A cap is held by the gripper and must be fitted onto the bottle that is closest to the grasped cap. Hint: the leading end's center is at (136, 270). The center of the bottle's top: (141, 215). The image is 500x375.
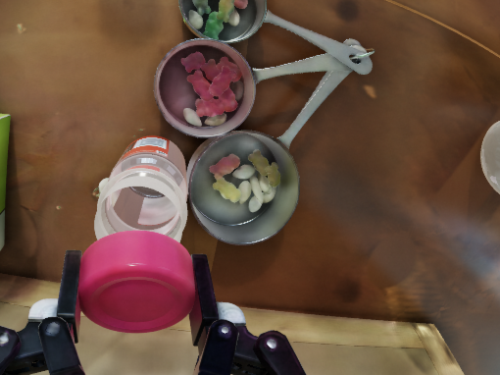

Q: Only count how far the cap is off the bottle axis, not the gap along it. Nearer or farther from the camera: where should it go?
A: nearer

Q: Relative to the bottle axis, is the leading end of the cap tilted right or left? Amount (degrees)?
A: 10 degrees left

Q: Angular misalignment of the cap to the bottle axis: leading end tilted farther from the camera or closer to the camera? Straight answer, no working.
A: closer

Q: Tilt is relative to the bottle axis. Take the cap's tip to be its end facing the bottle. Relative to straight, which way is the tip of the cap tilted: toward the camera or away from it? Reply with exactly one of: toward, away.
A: toward
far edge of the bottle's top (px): (132, 253)
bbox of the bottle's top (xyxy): [98, 172, 185, 254]
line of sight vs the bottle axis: 23 degrees
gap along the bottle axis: 41.1 mm
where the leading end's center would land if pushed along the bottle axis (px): (144, 233)
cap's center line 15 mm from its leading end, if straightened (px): (132, 287)
